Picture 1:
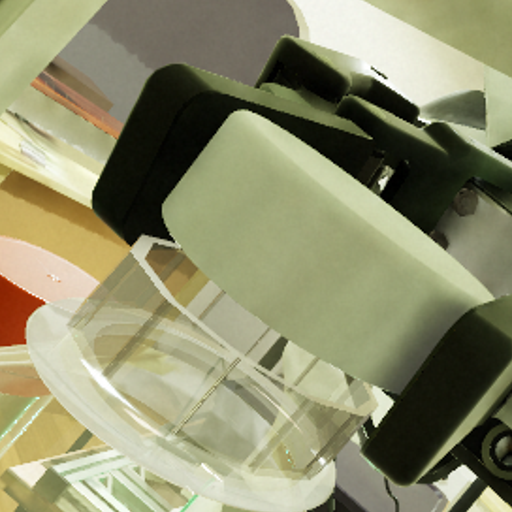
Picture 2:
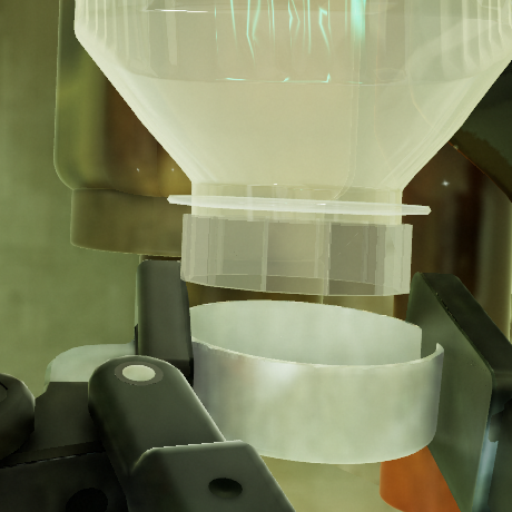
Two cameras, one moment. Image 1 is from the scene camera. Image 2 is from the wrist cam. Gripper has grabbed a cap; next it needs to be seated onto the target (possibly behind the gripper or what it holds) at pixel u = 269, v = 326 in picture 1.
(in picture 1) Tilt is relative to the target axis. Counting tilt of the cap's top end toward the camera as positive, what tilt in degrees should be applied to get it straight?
-6°

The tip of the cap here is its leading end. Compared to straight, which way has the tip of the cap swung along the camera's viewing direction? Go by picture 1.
Away from the camera

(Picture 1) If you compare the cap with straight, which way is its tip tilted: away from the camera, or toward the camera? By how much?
Away from the camera, 6 degrees

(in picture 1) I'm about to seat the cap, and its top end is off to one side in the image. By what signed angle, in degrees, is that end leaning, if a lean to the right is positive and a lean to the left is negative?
-3°

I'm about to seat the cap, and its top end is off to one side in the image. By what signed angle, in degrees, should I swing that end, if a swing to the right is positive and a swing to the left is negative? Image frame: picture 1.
3°

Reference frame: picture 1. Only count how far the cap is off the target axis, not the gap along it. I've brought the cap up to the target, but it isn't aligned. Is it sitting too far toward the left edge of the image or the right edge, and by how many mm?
The right edge, 2.5 mm

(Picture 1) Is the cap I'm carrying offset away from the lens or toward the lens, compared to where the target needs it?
It's offset away from the lens.

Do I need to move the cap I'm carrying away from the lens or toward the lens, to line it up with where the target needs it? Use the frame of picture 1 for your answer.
I need to move it toward the lens.
